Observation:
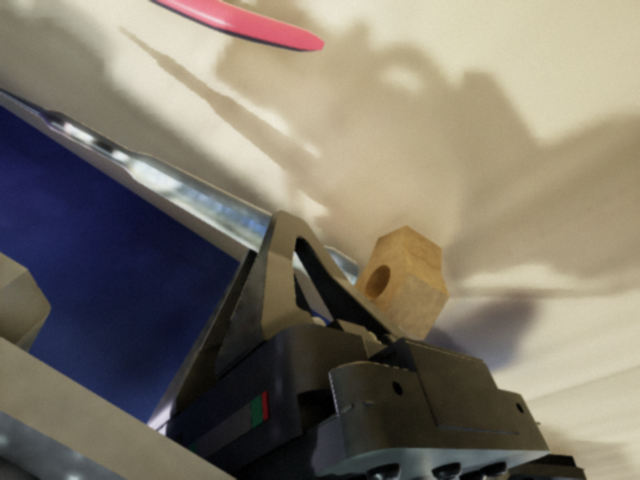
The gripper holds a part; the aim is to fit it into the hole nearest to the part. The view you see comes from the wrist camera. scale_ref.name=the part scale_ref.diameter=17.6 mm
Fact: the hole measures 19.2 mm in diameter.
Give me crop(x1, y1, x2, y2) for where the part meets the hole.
crop(240, 170, 480, 410)
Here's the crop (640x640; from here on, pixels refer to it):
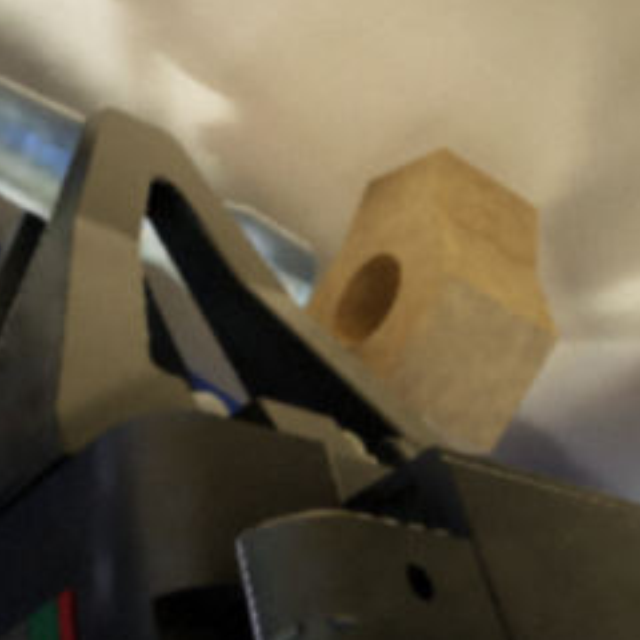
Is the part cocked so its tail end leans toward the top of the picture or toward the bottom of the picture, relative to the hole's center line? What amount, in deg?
1° down
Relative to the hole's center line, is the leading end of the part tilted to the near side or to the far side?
far side
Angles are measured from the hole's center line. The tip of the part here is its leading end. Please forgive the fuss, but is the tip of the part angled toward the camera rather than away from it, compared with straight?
No
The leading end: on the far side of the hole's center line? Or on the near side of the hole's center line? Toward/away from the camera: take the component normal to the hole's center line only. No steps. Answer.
near side
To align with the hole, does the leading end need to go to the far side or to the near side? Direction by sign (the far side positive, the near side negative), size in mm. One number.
8.8
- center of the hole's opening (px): (366, 299)
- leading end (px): (283, 288)
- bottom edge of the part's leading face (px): (259, 331)
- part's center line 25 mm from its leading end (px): (165, 224)
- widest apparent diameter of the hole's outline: 103 px
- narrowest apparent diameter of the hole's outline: 50 px
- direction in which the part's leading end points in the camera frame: [0.79, 0.46, 0.41]
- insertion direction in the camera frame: [0.82, 0.48, 0.31]
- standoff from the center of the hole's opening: 19.6 mm
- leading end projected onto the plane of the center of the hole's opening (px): (372, 337)
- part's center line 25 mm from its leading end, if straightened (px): (162, 219)
